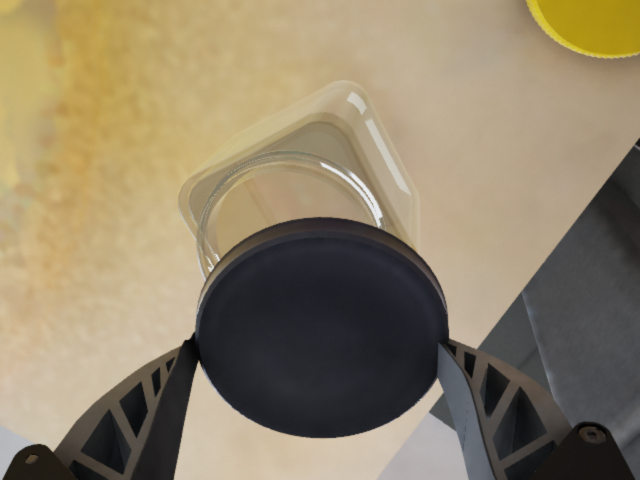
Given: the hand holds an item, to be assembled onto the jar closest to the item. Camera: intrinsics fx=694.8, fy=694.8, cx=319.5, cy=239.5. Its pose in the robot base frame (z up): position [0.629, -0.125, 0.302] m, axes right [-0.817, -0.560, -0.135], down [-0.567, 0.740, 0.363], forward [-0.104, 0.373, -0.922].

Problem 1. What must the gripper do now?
Tilt the item's tail end 9 deg left and 4 deg to the near side, pivoting on its leading end. Shift the item 18.4 mm left. Then push it straight on.
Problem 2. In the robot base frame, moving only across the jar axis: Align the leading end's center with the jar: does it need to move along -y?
no
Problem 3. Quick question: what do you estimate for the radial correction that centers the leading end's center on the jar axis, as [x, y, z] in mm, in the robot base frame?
[17.7, 5.1, 0.0]
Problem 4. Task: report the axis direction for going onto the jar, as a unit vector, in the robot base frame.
[0.00, 0.00, -1.00]
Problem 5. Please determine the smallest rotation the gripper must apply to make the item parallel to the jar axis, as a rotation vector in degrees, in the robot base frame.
[1, 10, 0]
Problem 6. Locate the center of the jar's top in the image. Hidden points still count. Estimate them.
(286, 255)
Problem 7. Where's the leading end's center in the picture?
(321, 327)
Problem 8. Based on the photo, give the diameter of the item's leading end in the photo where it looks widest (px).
250
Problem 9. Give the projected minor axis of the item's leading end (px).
206
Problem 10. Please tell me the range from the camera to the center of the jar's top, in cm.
23.9 cm
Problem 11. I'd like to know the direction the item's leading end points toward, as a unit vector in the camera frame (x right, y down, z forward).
[0.00, -0.47, 0.88]
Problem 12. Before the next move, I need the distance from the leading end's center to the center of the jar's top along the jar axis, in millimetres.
38.4
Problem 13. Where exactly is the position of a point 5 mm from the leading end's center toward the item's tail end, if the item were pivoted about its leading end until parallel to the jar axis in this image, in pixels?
(319, 336)
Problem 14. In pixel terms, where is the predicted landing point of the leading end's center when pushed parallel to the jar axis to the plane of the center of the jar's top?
(336, 274)
